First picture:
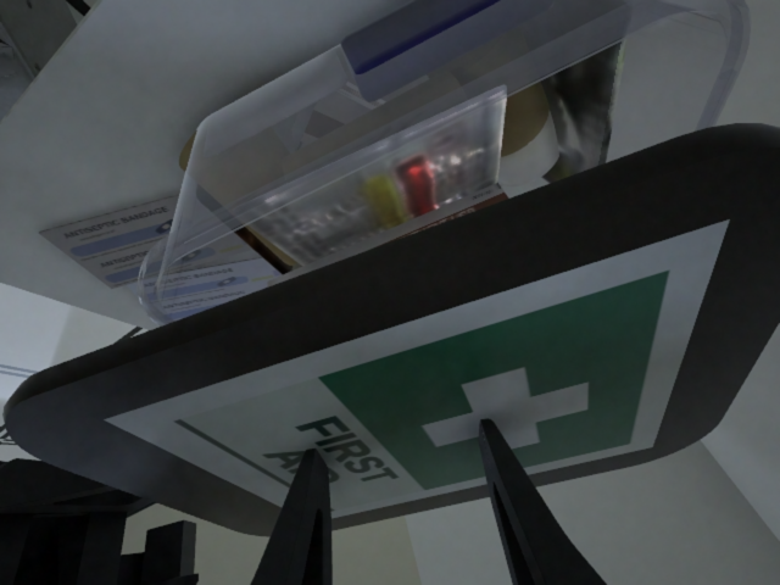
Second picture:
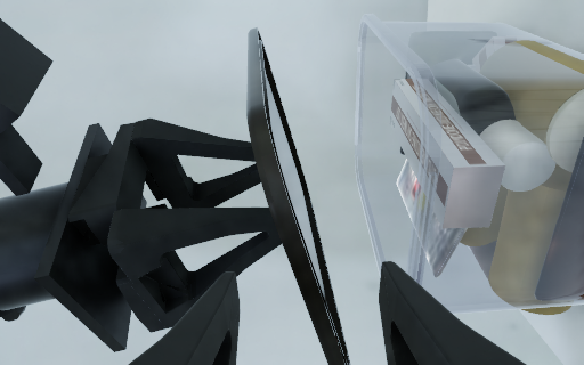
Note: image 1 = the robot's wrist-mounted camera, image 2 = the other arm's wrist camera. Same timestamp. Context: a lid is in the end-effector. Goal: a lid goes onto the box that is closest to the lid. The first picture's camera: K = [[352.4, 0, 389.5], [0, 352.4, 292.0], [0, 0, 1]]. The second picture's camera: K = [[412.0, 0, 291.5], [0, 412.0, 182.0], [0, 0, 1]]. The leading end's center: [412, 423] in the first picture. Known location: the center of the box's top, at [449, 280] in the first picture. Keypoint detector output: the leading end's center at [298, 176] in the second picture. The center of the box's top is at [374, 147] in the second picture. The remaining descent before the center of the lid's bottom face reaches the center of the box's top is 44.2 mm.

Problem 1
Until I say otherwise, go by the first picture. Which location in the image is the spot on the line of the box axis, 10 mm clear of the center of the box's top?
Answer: [459, 301]
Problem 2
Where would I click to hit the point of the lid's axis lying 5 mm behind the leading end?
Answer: [414, 438]
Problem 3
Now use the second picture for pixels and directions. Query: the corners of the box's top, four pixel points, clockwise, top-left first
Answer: [358, 7], [432, 86], [398, 356], [353, 169]
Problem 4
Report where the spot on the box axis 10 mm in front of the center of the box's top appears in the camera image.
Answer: [357, 148]
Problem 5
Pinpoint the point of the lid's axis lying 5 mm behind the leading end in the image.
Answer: [289, 178]
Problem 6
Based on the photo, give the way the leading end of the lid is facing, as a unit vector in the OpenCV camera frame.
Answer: [0.96, -0.28, -0.06]
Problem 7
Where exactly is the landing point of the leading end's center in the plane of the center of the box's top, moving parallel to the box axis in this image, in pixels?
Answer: [383, 173]
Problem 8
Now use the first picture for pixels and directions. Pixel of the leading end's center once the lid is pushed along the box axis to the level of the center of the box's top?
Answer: [378, 309]
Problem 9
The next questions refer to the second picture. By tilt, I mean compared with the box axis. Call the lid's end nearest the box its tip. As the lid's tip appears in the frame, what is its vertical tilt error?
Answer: Tip tilted up
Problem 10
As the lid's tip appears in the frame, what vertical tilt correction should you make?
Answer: Tip tilted down
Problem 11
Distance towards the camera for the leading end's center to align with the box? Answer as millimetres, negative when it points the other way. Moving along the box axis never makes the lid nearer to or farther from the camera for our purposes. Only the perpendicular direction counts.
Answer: -25.3
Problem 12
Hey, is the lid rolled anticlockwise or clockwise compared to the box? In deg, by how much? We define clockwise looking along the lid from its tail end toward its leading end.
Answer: Clockwise, 1 degree
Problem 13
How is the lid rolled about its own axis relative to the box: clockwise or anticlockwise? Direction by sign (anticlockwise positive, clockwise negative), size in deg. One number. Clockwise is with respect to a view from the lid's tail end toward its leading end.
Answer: -1
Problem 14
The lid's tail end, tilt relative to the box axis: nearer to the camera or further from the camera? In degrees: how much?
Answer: Further, 1 degree
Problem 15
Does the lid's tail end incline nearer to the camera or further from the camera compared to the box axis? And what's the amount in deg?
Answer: Further, 1 degree
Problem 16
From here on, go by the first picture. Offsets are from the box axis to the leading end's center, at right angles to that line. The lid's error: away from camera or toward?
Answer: Away from the camera.
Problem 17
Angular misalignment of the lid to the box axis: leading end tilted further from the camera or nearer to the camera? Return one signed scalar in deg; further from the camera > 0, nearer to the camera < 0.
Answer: 13
